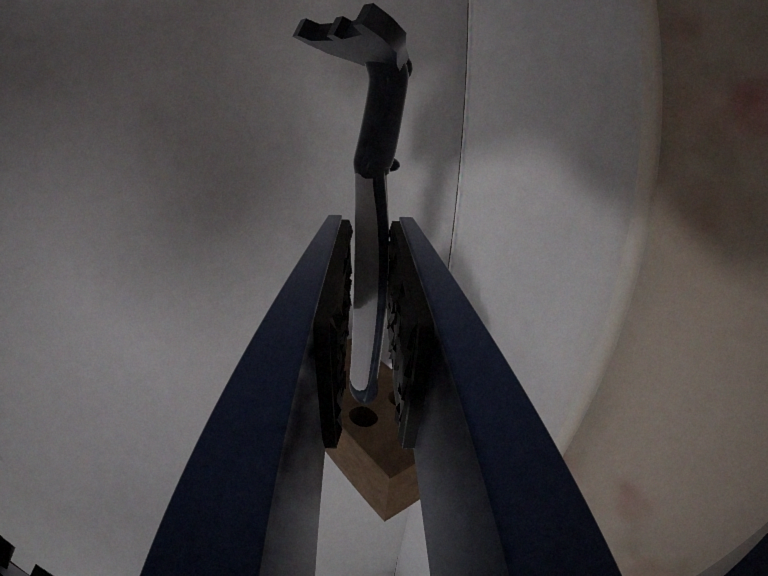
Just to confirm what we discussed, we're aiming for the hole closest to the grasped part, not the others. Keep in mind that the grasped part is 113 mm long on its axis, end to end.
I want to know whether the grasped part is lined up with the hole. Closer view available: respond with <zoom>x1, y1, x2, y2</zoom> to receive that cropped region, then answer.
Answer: <zoom>240, 320, 390, 470</zoom>
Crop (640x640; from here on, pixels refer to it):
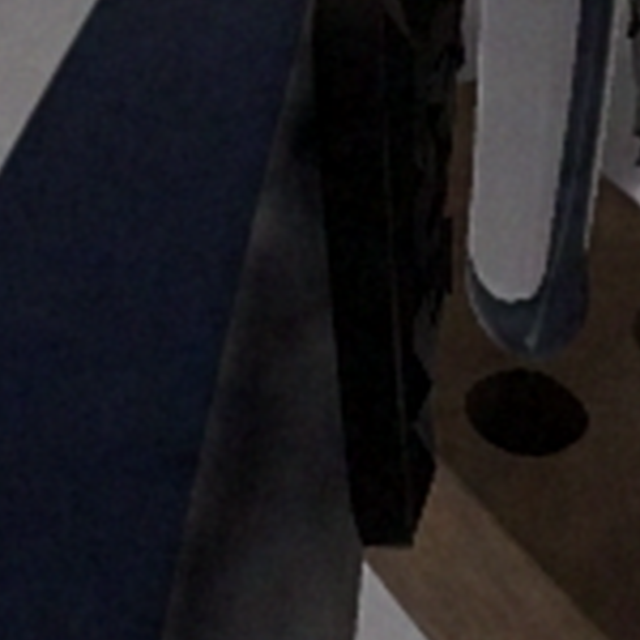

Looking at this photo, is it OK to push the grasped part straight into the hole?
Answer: No. Tilt the grasped part's back end 15° to the far side, pivoting on its leading end. Then slide it straight in.
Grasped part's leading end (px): (527, 323)
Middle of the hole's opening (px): (525, 411)
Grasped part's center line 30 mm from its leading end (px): (536, 81)
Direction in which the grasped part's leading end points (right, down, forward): [-0.06, 0.79, 0.60]
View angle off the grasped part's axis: 34°
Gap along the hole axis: 11 mm
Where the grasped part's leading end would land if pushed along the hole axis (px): (525, 411)
